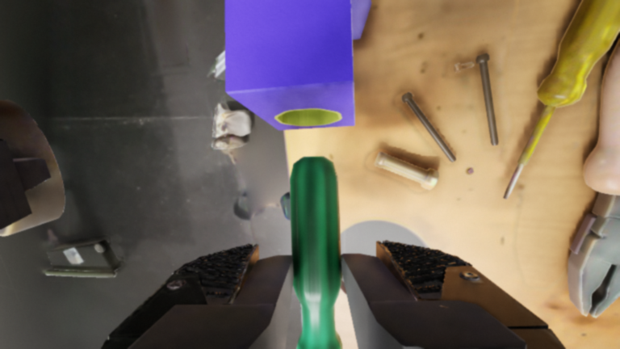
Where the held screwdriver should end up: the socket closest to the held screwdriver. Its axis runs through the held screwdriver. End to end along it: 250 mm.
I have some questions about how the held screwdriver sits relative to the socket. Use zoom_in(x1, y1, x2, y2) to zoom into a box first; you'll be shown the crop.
zoom_in(210, 79, 480, 349)
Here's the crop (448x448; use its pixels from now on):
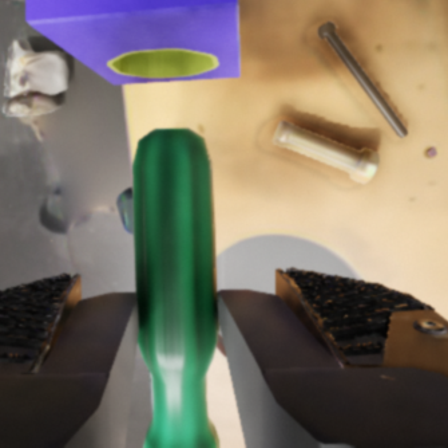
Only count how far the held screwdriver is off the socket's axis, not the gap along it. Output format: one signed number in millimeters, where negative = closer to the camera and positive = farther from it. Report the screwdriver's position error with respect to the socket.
7.3
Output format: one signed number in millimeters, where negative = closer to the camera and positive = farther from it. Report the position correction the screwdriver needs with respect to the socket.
-7.3
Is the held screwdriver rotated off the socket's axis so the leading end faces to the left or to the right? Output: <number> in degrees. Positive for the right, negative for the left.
-1
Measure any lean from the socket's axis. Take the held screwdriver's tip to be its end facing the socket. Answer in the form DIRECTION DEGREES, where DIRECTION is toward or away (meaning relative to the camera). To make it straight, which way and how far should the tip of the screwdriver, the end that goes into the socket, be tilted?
away 8
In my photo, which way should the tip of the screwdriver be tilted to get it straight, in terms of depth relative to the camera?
Away from the camera
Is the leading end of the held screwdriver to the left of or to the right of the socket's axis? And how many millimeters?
right, 1.8 mm
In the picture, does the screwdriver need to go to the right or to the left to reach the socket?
It needs to go to the left.
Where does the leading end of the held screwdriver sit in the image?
[171, 128]
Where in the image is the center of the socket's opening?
[163, 65]
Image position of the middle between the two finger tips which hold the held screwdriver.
[178, 304]
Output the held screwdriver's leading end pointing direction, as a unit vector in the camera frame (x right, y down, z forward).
[-0.03, -1.00, -0.08]
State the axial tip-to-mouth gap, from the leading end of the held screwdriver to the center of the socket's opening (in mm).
16.3 mm
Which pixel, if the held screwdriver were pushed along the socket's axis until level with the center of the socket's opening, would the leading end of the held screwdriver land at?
[170, 71]
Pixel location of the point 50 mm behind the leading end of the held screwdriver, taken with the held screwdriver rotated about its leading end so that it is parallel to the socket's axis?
[175, 306]
